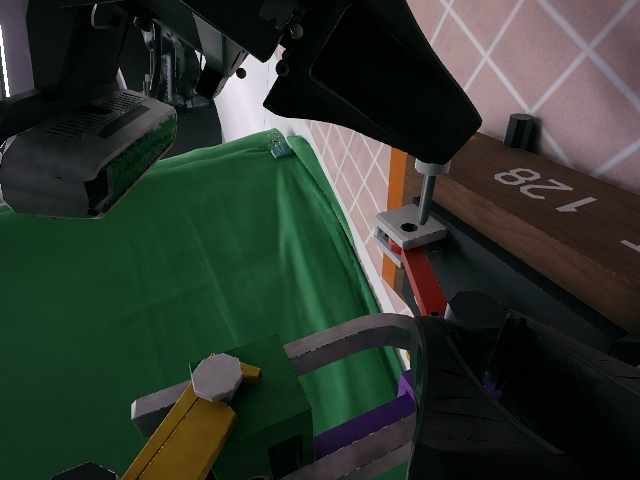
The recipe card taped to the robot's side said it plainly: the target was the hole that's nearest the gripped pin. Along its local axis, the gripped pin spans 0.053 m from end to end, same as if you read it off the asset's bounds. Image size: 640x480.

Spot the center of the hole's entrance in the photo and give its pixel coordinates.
[409, 227]

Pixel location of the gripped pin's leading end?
[421, 224]

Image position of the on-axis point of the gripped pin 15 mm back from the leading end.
[427, 194]

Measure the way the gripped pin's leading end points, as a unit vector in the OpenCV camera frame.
[-0.02, 0.86, 0.51]

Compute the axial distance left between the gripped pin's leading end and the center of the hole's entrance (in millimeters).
7.2

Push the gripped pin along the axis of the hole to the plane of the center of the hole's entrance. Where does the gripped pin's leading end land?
[419, 237]

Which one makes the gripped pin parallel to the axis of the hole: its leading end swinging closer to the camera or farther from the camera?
farther

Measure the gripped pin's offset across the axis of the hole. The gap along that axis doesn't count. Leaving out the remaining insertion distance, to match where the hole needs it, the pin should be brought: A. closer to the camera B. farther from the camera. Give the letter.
B

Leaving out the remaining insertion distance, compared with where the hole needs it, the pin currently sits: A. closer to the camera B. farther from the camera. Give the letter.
A

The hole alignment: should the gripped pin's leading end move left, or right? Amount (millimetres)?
5.5 mm left

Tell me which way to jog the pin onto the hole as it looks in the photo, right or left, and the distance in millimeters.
Left, 5.5 millimeters
